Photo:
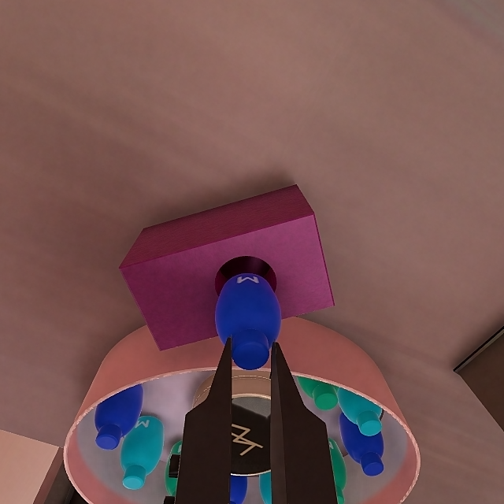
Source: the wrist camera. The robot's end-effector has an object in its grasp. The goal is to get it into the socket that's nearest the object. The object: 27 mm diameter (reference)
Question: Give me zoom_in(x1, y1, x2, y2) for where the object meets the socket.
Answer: zoom_in(170, 240, 320, 390)
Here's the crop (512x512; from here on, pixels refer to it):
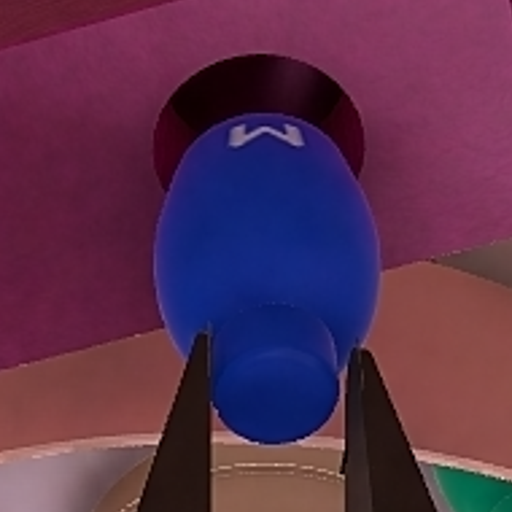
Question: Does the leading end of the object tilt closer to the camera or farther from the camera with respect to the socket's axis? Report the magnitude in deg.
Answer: Closer, 1 deg
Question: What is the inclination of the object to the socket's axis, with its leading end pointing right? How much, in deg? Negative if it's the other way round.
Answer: 0
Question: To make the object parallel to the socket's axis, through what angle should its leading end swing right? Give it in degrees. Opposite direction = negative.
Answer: 0
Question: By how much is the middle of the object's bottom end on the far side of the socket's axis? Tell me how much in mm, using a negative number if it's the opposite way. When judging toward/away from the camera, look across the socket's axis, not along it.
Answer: 4.8
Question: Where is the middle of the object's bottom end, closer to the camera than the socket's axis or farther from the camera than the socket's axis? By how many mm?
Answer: Farther, 4.8 mm
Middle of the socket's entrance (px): (259, 150)
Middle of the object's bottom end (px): (262, 186)
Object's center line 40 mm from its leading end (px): (275, 392)
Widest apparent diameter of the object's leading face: 178 px
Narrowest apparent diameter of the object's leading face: 151 px
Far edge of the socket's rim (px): (264, 239)
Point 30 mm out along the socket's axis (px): (267, 286)
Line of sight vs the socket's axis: 30 deg
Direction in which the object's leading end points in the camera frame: [-0.05, -0.42, 0.90]
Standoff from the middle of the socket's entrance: 1.2 mm
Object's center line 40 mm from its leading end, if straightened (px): (274, 389)
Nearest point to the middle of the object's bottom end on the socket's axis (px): (259, 154)
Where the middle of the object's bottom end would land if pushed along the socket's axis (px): (261, 181)
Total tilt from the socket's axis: 1 deg
